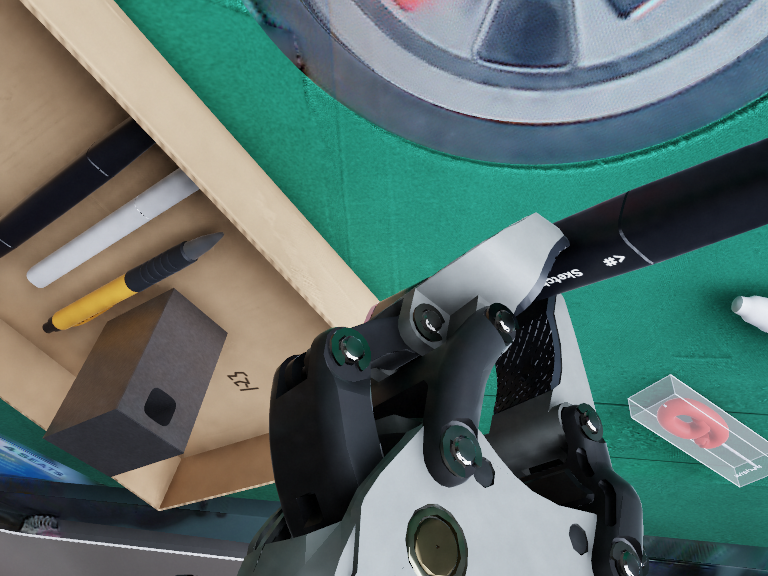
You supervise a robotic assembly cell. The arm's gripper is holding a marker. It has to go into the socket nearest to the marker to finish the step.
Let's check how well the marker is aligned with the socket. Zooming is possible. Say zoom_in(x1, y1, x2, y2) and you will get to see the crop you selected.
zoom_in(30, 120, 410, 500)
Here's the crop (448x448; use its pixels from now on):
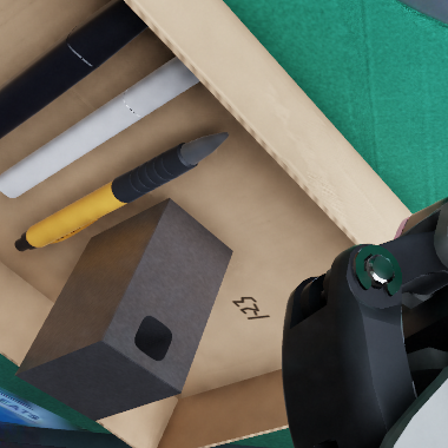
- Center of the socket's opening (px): (153, 338)
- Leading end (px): (411, 240)
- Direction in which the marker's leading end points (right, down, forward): [-0.52, 0.24, 0.82]

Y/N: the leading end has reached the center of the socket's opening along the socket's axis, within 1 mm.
No
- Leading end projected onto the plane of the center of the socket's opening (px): (155, 338)

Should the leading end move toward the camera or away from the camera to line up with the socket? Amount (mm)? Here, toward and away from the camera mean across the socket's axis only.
0.8 mm toward

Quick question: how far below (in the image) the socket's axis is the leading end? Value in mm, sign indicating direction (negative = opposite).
+0.3

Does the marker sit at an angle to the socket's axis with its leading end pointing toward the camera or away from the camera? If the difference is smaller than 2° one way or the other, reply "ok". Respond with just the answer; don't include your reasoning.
Away

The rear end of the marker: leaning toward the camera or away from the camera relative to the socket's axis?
Toward
